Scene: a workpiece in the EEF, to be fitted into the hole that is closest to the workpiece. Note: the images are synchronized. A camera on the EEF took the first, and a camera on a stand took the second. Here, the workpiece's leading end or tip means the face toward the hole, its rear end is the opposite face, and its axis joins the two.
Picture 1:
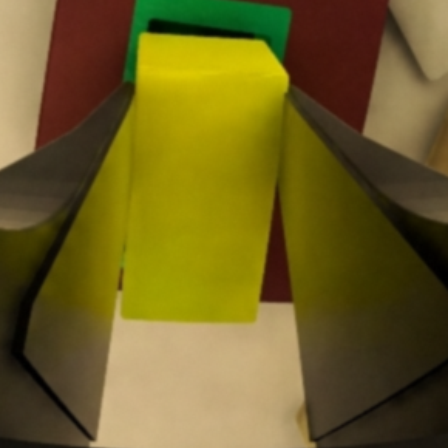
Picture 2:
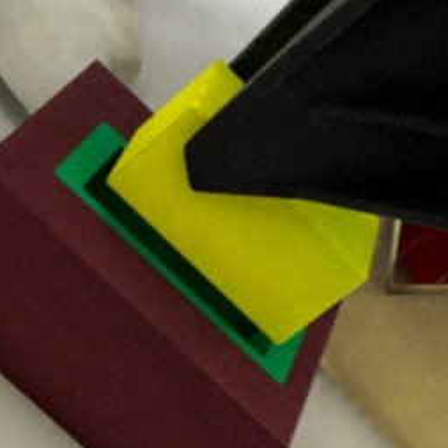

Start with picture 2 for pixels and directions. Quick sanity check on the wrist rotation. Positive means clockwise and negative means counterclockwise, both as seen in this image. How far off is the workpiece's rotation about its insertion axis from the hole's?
-5.4°
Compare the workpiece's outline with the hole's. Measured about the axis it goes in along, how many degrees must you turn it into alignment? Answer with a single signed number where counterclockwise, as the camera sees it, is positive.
-5.4 degrees
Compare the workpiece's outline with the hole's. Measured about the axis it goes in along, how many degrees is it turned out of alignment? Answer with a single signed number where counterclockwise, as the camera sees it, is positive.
+5.4 degrees
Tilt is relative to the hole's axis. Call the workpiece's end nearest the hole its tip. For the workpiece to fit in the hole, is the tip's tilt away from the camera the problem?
Yes
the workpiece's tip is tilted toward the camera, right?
no
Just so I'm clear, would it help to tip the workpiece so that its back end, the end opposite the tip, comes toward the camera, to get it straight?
No
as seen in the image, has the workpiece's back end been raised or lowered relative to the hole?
it's been lowered.
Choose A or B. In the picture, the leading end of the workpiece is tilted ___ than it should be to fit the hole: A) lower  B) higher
B
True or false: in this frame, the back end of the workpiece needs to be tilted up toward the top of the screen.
True
